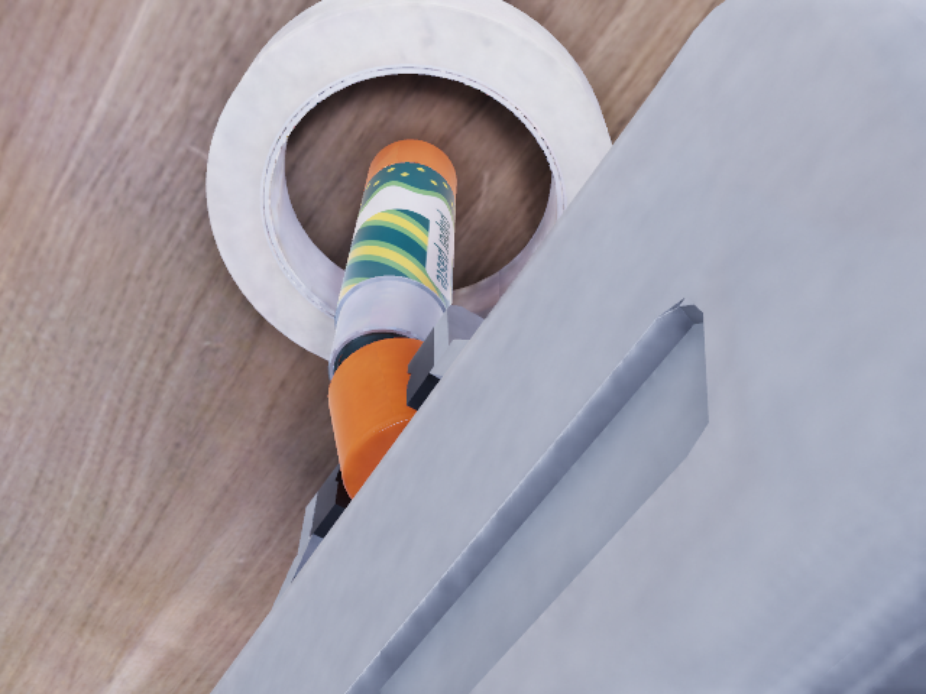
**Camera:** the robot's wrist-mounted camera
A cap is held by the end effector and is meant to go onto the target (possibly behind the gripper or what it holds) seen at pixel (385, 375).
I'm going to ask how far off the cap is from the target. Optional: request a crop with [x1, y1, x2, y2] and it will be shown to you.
[280, 250, 540, 510]
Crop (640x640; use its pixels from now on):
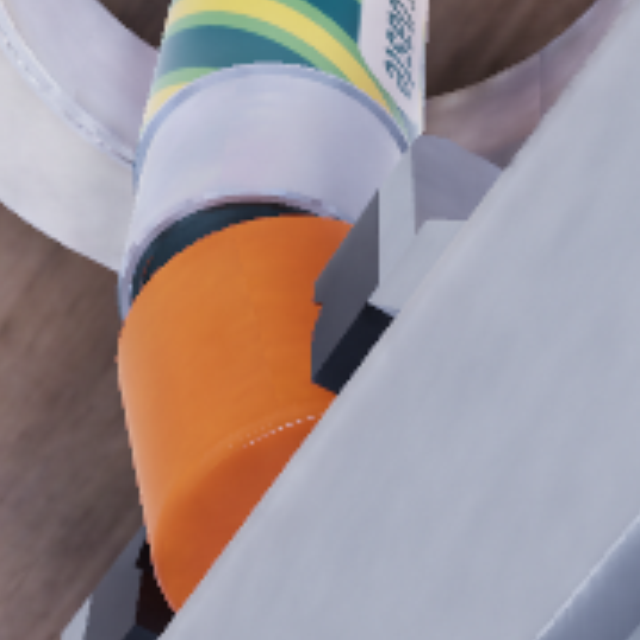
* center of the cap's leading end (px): [278, 346]
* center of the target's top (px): [259, 308]
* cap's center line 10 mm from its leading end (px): [299, 422]
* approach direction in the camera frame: [0.01, -0.57, 0.82]
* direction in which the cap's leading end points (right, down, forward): [-0.23, -0.57, 0.79]
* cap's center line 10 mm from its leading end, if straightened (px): [268, 422]
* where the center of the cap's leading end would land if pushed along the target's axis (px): [283, 304]
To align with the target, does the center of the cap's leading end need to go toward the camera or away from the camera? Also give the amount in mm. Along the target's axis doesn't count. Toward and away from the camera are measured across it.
away, 0.8 mm
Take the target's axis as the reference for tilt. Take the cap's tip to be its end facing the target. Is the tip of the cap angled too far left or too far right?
Too far left
